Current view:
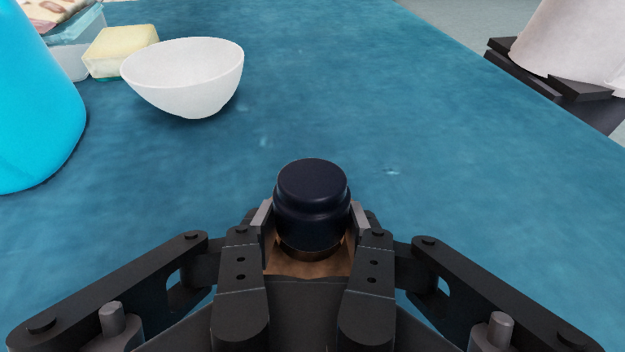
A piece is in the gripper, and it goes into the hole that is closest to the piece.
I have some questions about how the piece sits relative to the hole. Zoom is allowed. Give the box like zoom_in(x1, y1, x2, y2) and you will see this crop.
zoom_in(260, 150, 400, 290)
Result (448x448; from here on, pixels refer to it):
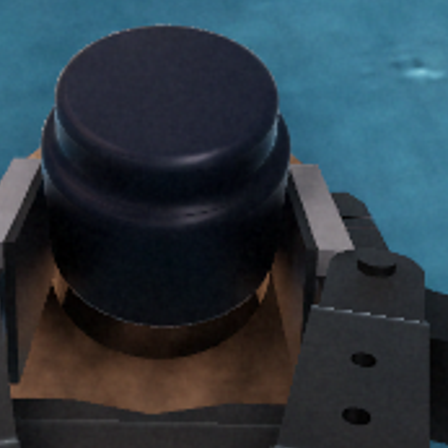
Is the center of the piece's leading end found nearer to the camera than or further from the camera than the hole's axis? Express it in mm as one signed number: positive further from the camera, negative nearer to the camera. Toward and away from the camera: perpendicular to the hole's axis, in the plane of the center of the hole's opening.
-2.4
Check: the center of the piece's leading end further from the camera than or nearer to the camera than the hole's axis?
Nearer
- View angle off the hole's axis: 33°
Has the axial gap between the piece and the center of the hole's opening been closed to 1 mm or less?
No
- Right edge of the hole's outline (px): (269, 255)
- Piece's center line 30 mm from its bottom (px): (166, 108)
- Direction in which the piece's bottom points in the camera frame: [-0.02, 0.79, 0.62]
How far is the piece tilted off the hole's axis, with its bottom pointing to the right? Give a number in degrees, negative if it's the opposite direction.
-1
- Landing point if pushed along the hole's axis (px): (164, 267)
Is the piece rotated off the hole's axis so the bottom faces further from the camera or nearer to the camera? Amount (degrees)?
Nearer, 8°
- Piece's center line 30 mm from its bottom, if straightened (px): (163, 126)
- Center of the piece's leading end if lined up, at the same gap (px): (160, 227)
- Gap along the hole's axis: 9.4 mm
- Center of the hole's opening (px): (160, 256)
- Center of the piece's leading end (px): (163, 238)
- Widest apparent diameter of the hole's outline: 219 px
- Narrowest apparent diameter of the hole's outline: 188 px
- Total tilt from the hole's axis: 8°
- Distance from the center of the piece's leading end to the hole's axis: 2.5 mm
